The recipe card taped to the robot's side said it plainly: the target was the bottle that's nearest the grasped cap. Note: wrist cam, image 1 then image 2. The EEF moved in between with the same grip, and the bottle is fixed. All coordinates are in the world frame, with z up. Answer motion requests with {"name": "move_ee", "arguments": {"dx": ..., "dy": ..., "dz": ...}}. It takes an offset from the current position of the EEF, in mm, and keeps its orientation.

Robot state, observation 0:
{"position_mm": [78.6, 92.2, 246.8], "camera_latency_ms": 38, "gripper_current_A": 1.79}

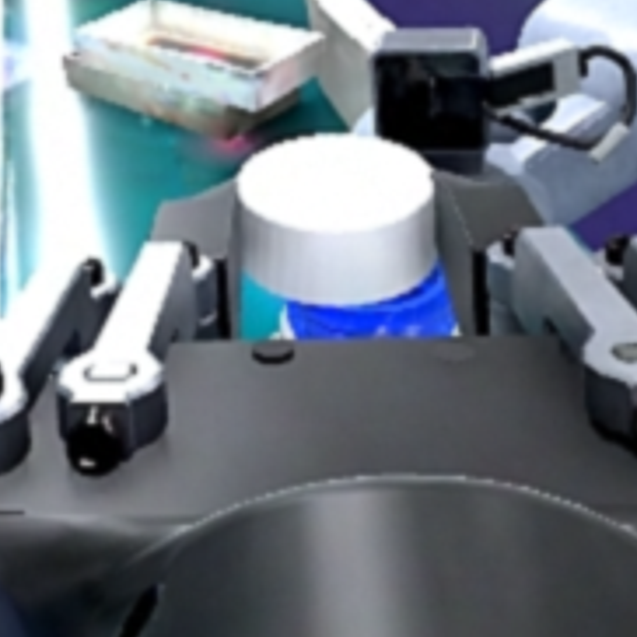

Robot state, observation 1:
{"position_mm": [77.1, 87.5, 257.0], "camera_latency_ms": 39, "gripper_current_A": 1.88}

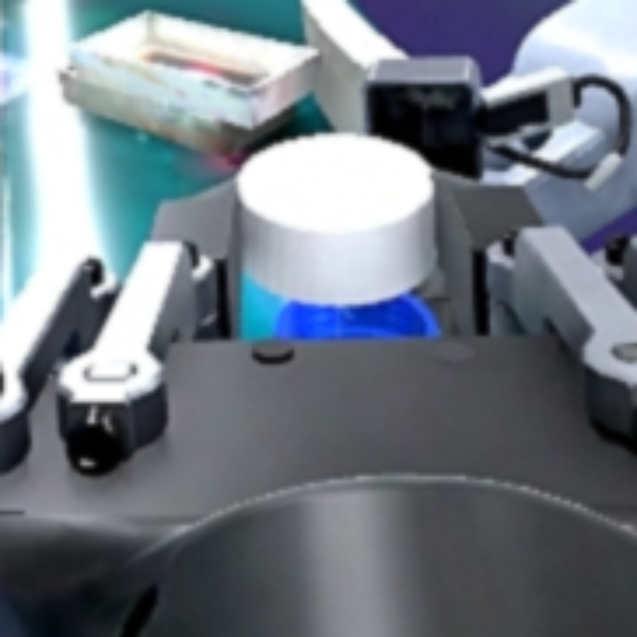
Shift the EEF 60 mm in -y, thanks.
{"name": "move_ee", "arguments": {"dx": 0.0, "dy": -60.0, "dz": 0.0}}

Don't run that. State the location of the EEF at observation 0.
[78.6, 92.2, 246.8]
